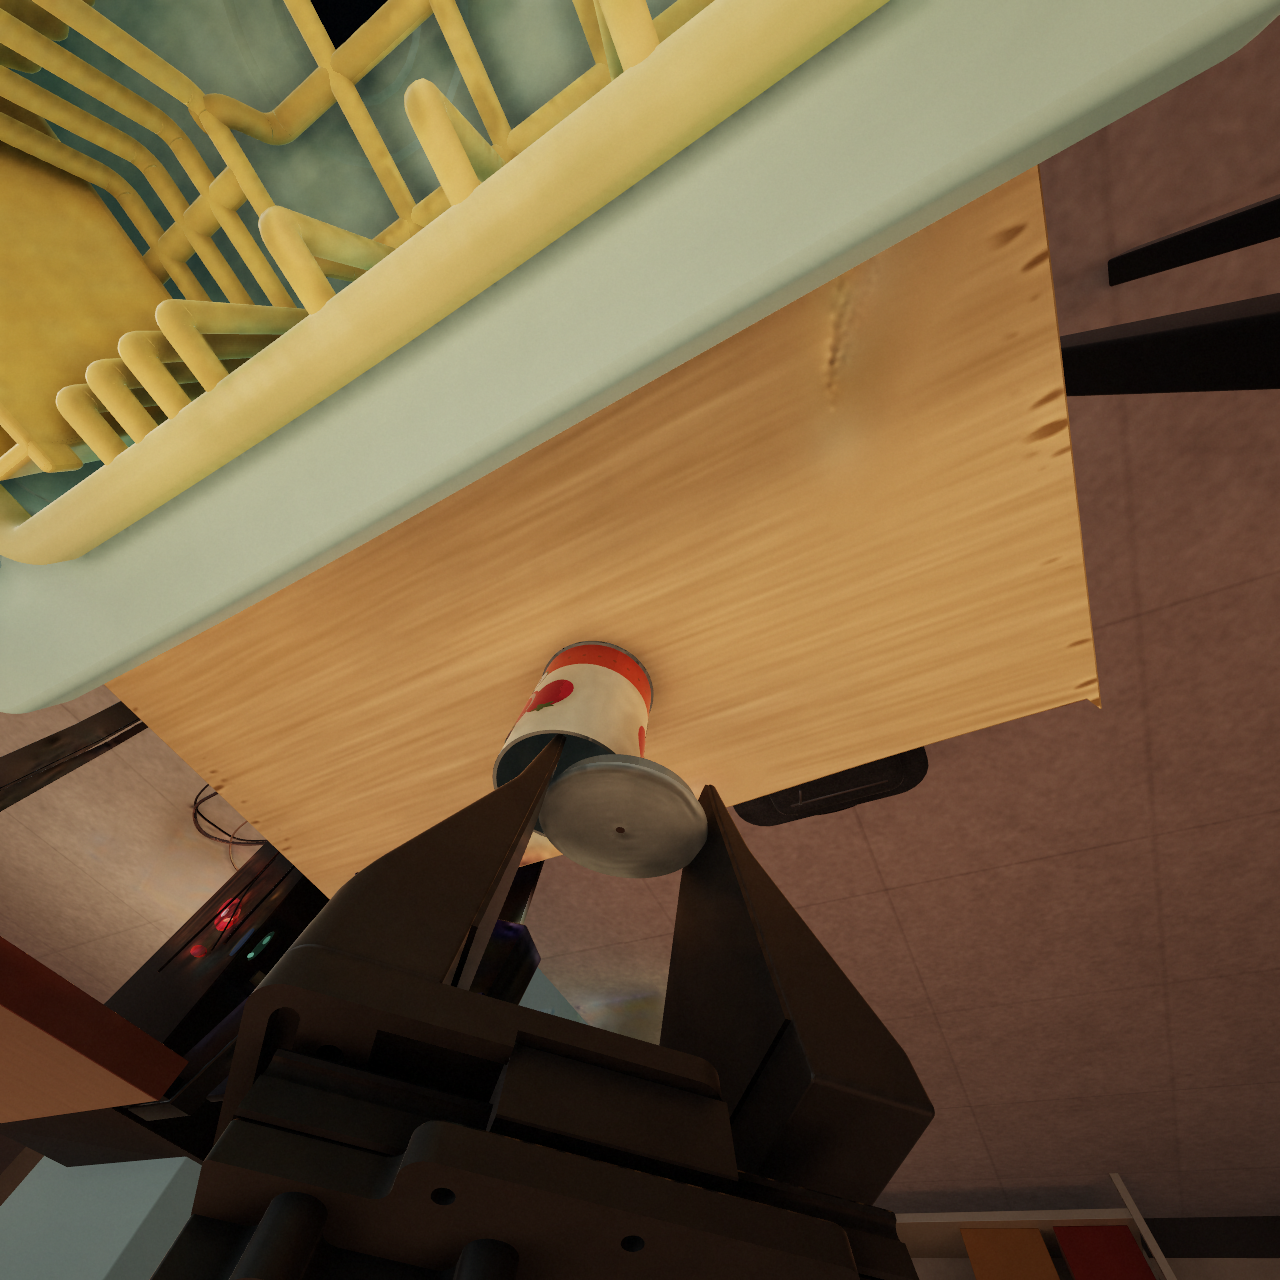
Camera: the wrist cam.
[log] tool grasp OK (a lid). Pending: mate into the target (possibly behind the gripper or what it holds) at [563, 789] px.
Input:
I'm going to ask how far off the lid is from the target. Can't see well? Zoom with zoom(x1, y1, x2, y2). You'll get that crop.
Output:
zoom(490, 650, 910, 1070)
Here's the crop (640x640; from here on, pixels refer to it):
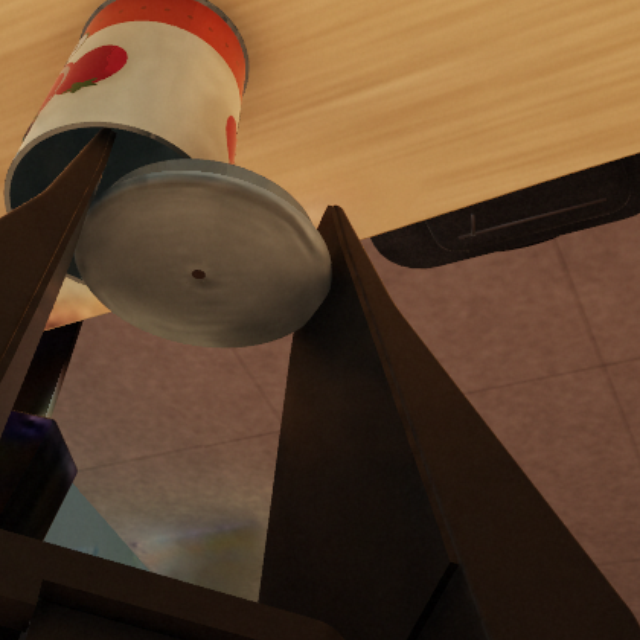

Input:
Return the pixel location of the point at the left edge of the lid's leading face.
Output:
[97, 211]

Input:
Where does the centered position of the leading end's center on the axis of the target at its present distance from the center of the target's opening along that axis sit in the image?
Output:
[102, 242]

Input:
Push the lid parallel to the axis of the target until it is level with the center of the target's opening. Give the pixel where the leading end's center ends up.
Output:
[210, 209]

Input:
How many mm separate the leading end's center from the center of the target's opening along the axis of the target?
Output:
8 mm

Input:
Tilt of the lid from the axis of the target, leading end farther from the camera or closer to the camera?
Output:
Closer

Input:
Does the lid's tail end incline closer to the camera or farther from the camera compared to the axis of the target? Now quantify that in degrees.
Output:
Farther, 6°

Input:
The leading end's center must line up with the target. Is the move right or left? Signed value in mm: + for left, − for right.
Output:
19

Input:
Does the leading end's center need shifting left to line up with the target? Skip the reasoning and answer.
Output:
Yes

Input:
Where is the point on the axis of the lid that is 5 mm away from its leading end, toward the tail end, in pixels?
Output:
[201, 261]

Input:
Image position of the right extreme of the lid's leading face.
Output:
[313, 265]

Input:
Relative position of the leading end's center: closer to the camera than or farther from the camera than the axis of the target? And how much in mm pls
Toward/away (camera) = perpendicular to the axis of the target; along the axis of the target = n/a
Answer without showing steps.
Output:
Closer, 7 mm

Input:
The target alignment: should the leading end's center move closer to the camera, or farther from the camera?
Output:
Farther

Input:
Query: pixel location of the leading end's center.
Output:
[205, 238]

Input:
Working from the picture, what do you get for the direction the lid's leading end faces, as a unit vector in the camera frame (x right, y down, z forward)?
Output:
[0.12, -0.52, 0.84]

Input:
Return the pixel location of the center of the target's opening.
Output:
[112, 212]
